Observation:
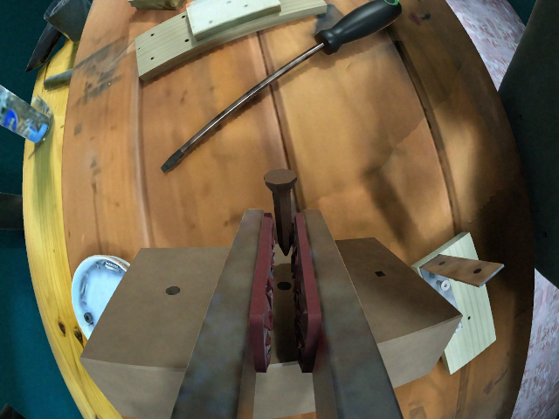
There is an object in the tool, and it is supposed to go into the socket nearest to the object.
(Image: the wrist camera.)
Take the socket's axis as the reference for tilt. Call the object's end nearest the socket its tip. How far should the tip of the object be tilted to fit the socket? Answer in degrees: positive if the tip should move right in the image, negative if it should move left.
-5°

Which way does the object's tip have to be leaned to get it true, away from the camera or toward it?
Toward
